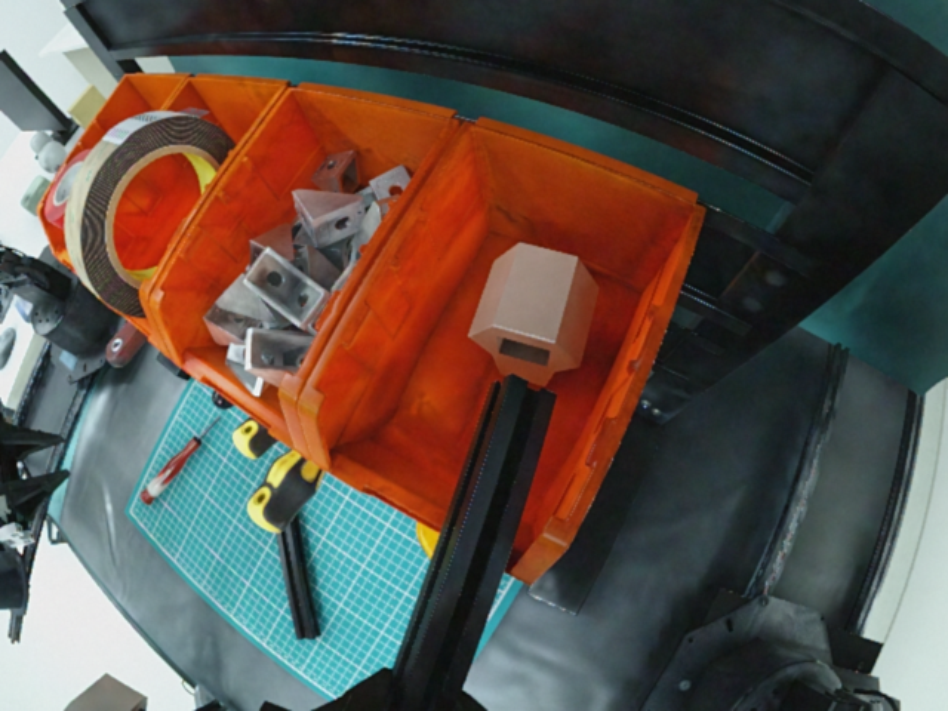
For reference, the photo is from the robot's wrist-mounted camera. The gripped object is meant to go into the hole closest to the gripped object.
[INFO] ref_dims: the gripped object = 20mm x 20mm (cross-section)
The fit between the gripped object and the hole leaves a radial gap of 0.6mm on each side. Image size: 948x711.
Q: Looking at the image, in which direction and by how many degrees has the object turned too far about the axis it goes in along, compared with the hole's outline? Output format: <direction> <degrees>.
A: clockwise 26.7
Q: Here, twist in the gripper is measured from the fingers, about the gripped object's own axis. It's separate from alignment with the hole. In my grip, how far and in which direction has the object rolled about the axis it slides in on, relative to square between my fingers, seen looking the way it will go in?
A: 10.4° clockwise
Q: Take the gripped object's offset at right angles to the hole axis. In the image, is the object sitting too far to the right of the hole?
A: Yes
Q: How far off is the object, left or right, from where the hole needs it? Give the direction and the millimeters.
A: 4.2 mm right
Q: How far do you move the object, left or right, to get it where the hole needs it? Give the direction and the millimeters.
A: 4.2 mm left
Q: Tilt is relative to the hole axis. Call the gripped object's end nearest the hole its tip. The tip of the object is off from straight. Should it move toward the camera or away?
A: toward
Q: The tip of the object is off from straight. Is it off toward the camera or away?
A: away
